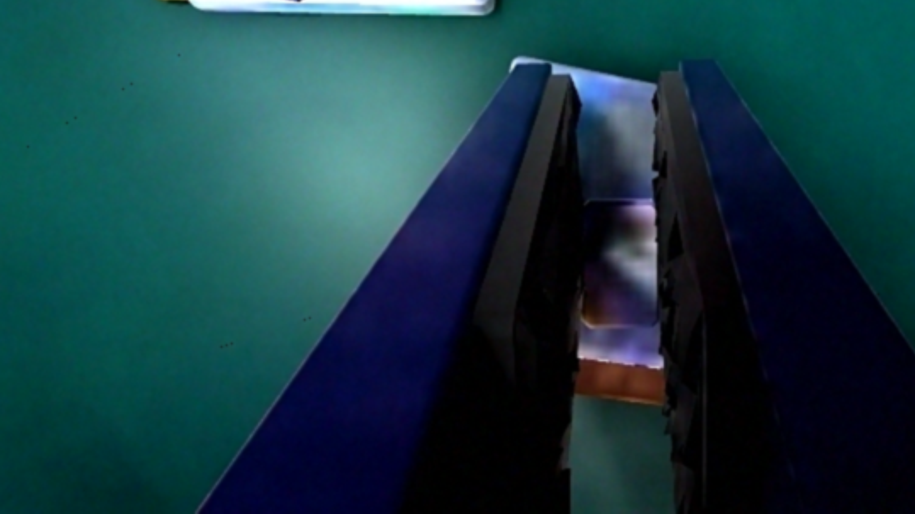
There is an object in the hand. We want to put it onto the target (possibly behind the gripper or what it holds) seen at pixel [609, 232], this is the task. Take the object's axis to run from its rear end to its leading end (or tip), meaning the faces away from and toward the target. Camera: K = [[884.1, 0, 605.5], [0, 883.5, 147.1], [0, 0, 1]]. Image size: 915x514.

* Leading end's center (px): (620, 260)
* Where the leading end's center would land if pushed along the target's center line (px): (617, 258)

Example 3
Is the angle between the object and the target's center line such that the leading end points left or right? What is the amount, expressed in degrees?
Right, 3 deg

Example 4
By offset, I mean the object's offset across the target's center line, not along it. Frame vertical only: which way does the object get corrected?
Toward the top

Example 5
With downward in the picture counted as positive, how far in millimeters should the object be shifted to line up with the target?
-3.1 mm

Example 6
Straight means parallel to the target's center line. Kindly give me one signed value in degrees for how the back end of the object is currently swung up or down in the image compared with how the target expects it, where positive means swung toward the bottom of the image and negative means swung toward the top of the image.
+7°

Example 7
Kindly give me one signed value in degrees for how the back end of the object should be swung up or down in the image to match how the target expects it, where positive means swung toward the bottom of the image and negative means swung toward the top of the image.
-7°
